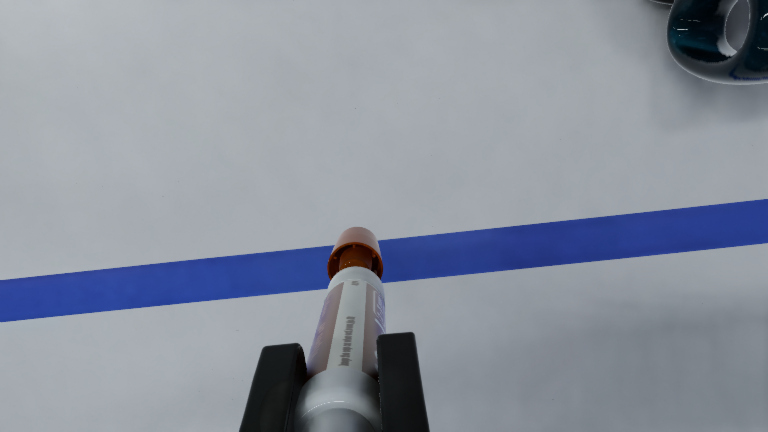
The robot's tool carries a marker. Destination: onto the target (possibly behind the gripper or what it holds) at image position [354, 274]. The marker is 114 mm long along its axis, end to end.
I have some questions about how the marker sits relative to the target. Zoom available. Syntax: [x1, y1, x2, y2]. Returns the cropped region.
[240, 240, 380, 380]
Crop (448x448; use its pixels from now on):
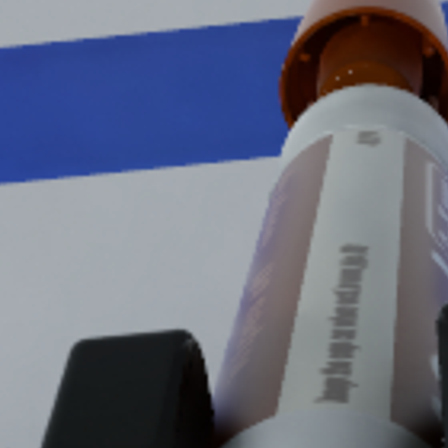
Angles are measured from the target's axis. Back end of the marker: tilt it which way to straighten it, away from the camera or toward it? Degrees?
Away from the camera, 8°
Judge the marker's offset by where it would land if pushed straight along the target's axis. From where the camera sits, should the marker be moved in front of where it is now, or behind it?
in front
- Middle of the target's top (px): (366,111)
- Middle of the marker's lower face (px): (371,172)
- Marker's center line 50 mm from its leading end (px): (350,357)
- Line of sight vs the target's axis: 22 degrees
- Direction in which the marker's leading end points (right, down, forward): [-0.02, -0.14, 0.99]
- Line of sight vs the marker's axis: 15 degrees
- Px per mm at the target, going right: 10.1
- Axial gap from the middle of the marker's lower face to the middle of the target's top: 6.3 mm
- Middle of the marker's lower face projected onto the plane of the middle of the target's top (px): (373,147)
